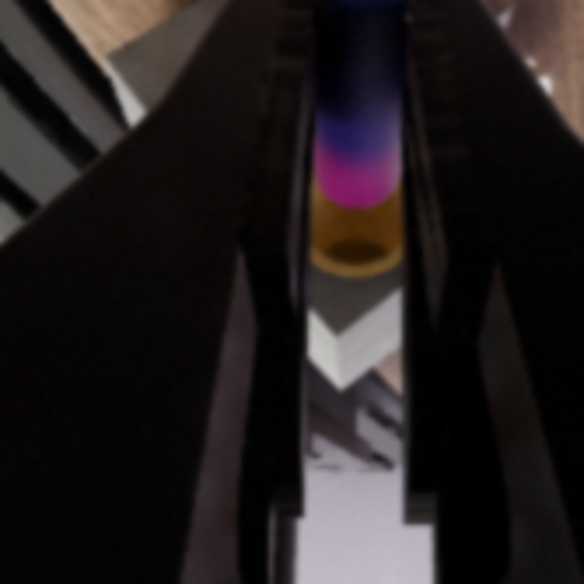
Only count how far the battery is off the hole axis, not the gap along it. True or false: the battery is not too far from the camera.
False
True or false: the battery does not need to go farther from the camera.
True
